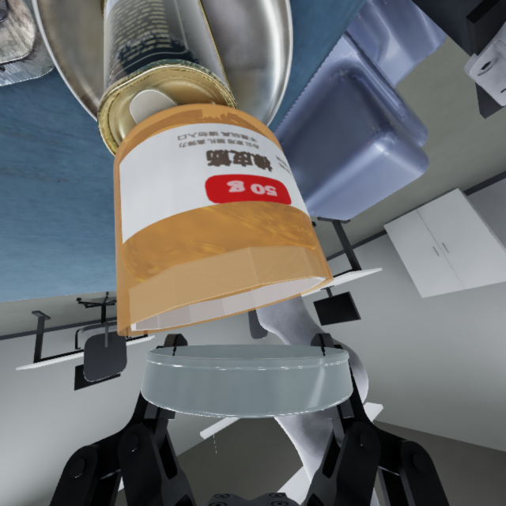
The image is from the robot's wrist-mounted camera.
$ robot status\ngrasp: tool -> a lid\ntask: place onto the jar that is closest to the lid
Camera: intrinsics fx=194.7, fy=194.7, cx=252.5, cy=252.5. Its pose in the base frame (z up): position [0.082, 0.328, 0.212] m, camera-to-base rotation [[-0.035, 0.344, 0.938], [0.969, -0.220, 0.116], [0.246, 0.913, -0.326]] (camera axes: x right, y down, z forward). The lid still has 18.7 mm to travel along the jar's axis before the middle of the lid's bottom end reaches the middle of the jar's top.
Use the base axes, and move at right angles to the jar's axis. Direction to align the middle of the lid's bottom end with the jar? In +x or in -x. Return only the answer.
-x

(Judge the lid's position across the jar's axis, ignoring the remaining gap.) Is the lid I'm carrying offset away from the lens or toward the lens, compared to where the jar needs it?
It's offset away from the lens.

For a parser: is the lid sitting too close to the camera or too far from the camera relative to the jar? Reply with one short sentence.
It is too far from the camera.

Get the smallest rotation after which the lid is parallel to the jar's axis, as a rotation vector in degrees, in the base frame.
[-14, 3, 0]

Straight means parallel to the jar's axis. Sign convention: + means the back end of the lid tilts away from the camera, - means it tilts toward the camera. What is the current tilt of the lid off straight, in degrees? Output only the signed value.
-2

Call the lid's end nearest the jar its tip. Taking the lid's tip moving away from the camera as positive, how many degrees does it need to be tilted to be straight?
-2°

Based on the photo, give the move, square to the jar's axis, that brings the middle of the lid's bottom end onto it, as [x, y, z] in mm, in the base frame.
[-14.5, -1.4, 0.0]

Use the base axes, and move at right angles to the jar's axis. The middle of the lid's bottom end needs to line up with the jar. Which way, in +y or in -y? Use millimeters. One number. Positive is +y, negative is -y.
-1.4

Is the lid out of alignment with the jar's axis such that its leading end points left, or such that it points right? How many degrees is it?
14 deg right

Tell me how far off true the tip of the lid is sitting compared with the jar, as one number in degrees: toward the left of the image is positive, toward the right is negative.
-14°

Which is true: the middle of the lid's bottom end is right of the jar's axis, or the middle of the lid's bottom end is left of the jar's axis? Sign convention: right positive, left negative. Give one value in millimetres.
1.7

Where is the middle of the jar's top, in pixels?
(235, 306)

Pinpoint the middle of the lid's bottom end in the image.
(248, 348)

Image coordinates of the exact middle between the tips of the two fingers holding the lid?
(249, 332)

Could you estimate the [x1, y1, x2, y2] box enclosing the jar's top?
[129, 277, 324, 330]

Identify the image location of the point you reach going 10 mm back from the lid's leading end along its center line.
(248, 373)

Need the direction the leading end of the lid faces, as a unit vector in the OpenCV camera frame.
[0.00, -0.92, 0.39]

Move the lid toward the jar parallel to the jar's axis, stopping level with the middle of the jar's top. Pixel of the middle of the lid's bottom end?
(239, 308)

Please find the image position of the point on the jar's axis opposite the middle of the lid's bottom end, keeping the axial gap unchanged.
(245, 353)
